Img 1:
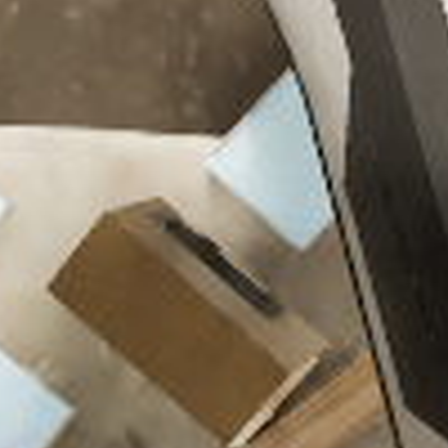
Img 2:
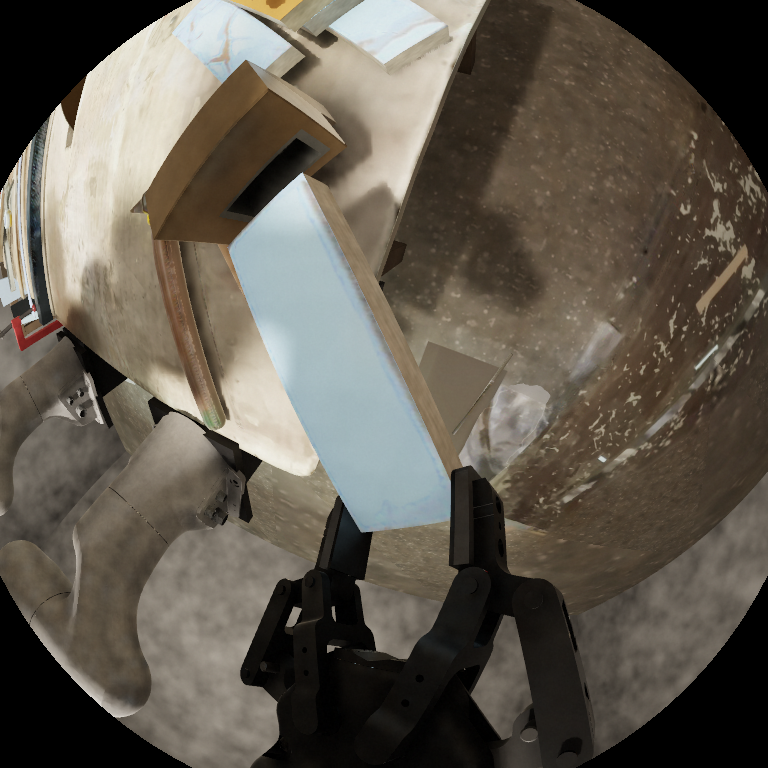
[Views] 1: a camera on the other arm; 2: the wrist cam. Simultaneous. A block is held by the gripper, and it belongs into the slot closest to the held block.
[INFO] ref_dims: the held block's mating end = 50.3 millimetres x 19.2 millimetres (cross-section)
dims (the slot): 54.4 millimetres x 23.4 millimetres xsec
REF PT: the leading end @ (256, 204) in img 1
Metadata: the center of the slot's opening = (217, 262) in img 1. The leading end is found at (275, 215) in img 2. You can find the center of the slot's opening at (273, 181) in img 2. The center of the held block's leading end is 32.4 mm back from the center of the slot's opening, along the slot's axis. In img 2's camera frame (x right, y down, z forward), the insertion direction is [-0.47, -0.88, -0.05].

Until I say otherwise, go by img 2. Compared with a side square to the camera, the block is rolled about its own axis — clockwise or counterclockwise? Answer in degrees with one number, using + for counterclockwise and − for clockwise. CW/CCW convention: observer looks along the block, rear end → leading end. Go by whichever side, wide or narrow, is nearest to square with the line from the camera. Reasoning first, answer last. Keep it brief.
Across its leading end, its midline runs from (242, 248) to (316, 179)
Square to the camera, that would run from (225, 240) to (327, 194)
So it's rolled about 33° counterclockwise
Answer: 33
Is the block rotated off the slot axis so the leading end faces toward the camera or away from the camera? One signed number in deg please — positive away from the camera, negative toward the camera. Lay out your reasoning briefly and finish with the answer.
If it were straight, the block would be seen about 54° from end-on
It's seen about 55° from end-on
Its rear end leans 55 - 54 = 1° away from the camera, so its leading end points toward the camera
Answer: -1
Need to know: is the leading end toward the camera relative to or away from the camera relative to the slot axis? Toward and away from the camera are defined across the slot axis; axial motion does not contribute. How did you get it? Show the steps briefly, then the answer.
Img 2: leading end at (275, 215), slot at (273, 181)
Img 1: leading end at (256, 204), slot at (217, 262)
Let g be the gap along the axis, d the offset away from img 2's camera, and s the offset to the right in img 2
s ≈ -6.7 mm
In img 2 it looks 14.9 mm out along the axis: 0.75 g + 0.67 d + 0.02 s = 14.9
In img 1 it looks 27.0 mm out along the axis: 0.96 g + 0.22 d + 0.17 s = 27.0
Solving: g = 32.5 mm, d = -14.0 mm
Answer: toward
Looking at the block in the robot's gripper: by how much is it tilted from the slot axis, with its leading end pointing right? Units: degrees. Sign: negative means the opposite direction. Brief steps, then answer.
Leading end at (275, 215)
50 mm back along its center line: (316, 309)
If it were straight, that would be at (322, 306)
The difference has a component of 6.3 px left
At about 2.51 px/mm, that's 6.3 / 2.51 = 2.5 mm
Its rear end leans asin(2.5 / 50) = 3° that way, so its leading end points right
Answer: 3
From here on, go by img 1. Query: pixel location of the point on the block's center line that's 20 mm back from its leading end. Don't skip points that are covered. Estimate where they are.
(291, 166)
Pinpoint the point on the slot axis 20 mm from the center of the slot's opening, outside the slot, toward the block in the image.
(248, 225)
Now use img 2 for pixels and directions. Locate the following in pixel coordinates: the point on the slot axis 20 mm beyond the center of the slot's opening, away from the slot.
(286, 205)
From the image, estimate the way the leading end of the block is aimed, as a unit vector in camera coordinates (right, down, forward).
[-0.43, -0.90, -0.06]
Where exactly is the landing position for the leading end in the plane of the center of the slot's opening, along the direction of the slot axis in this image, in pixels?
(253, 172)
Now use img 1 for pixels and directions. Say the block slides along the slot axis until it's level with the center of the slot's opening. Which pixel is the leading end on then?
(204, 266)
